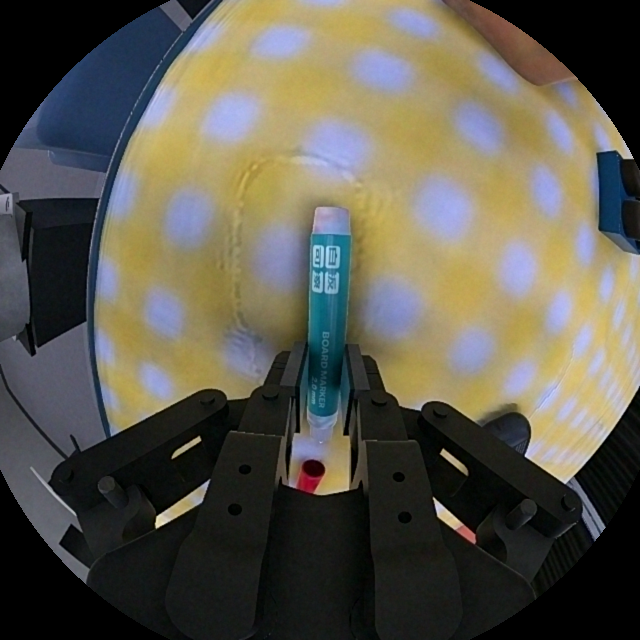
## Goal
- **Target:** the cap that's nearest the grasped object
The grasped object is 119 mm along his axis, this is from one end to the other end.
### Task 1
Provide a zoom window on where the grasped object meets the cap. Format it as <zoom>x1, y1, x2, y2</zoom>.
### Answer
<zoom>250, 380, 370, 500</zoom>
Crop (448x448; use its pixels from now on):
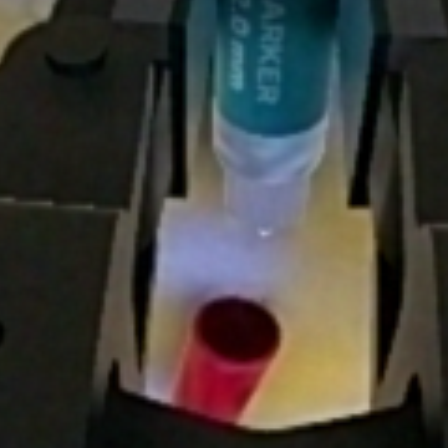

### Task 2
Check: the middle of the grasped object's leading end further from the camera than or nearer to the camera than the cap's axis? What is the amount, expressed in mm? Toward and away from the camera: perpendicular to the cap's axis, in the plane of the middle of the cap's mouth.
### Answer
3.1 mm nearer

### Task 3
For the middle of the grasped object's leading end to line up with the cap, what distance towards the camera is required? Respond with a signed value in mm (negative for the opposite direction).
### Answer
-3.1

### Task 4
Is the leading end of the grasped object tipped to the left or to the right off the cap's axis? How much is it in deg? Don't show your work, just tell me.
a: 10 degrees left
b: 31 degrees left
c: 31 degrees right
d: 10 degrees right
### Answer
d
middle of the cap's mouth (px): (237, 330)
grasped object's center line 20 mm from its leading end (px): (269, 139)
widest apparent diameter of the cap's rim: 77 px
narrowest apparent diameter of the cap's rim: 59 px
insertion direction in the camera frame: [-0.22, 0.91, 0.34]
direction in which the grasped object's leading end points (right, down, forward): [-0.04, 0.94, 0.34]
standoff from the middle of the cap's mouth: 31.6 mm
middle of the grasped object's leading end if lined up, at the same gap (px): (279, 221)
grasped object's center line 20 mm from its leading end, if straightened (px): (295, 142)
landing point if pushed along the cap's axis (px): (223, 339)
